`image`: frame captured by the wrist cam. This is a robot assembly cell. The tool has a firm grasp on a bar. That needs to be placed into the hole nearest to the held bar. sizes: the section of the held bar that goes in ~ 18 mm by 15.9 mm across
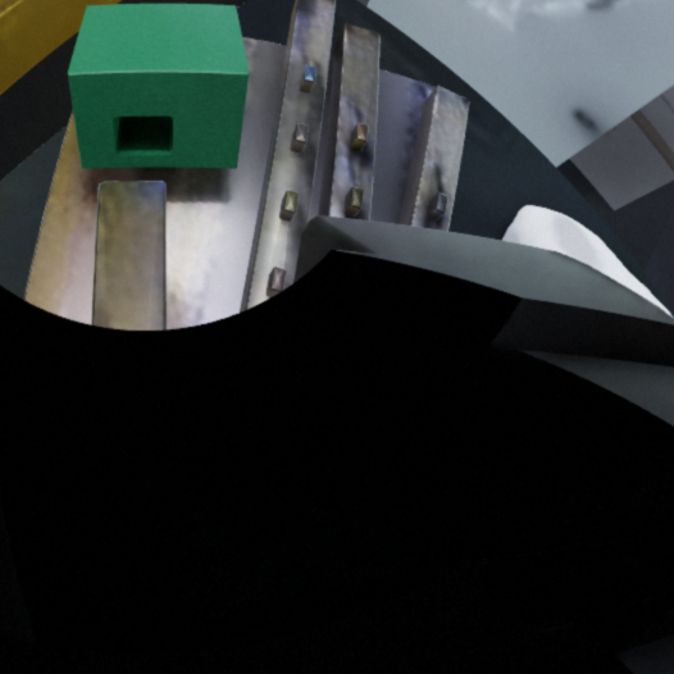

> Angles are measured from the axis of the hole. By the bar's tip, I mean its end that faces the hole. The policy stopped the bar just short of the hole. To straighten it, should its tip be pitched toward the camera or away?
Its tip should be pitched away from the camera.

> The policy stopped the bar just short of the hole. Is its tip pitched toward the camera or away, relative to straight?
Its tip is pitched toward the camera.

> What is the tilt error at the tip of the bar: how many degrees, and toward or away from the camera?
11° toward the camera

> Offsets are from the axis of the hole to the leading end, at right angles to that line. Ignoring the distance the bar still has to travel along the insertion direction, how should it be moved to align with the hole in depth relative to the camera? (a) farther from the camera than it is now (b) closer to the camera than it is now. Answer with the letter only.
a

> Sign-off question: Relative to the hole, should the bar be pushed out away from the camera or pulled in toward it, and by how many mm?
Out away from the camera, 5.3 mm

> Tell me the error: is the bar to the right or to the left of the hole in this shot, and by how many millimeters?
To the left, 1.9 millimeters

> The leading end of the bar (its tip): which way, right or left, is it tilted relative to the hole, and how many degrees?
Left, 2°

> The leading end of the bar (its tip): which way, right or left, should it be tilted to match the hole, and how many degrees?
Right, 2°
